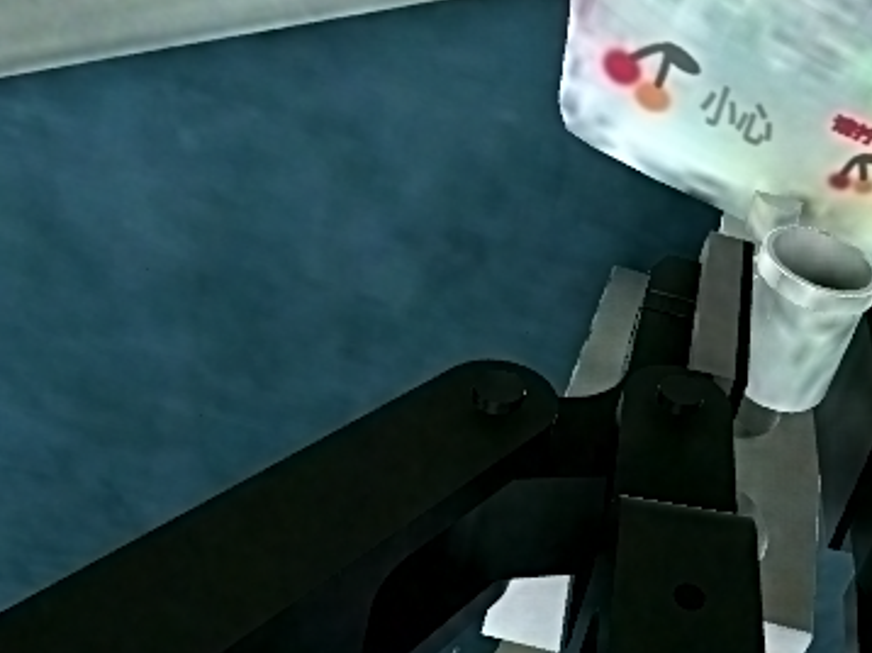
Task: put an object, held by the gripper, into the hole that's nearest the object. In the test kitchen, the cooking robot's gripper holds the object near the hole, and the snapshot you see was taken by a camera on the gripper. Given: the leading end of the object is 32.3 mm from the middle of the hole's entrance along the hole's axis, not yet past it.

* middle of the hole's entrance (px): (711, 525)
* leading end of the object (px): (775, 383)
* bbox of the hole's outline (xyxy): [654, 478, 768, 577]
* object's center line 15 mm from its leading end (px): (807, 299)
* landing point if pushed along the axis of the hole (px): (712, 526)
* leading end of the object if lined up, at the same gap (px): (774, 382)
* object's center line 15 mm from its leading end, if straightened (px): (808, 305)
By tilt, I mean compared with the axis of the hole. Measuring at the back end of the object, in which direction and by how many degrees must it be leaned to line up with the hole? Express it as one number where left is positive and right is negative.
-2°
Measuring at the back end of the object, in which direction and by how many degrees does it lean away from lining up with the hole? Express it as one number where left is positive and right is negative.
+2°
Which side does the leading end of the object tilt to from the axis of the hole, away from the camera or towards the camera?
towards
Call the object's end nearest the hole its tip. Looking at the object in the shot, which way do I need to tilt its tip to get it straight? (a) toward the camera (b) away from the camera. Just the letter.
b
